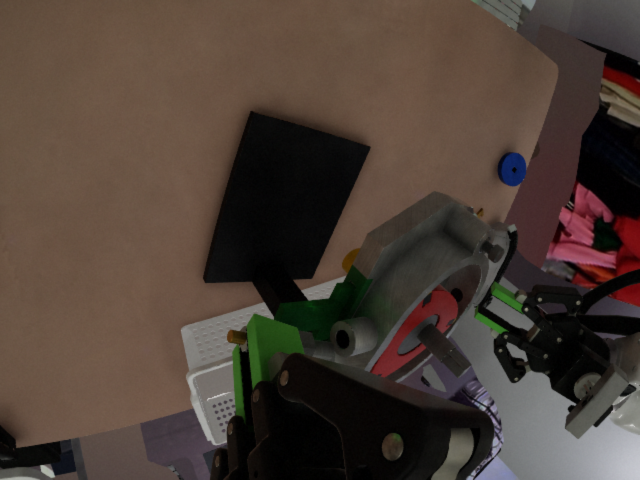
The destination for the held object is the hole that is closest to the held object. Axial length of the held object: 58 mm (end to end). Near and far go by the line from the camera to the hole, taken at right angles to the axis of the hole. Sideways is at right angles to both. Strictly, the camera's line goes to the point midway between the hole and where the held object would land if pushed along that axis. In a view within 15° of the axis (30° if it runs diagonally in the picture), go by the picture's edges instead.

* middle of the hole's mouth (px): [342, 339]
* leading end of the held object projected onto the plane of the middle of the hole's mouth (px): [335, 349]
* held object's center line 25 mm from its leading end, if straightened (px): [289, 358]
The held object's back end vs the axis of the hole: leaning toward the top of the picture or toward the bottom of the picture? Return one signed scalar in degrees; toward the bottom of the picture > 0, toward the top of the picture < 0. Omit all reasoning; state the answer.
-15
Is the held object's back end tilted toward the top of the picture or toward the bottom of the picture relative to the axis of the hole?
up
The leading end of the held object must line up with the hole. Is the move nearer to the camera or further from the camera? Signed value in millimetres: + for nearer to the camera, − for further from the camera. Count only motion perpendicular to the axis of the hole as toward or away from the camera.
7.7
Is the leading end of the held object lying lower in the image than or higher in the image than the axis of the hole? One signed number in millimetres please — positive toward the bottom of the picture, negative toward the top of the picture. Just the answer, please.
4.7
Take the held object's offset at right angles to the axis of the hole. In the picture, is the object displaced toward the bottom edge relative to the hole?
Yes
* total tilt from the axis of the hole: 15 degrees
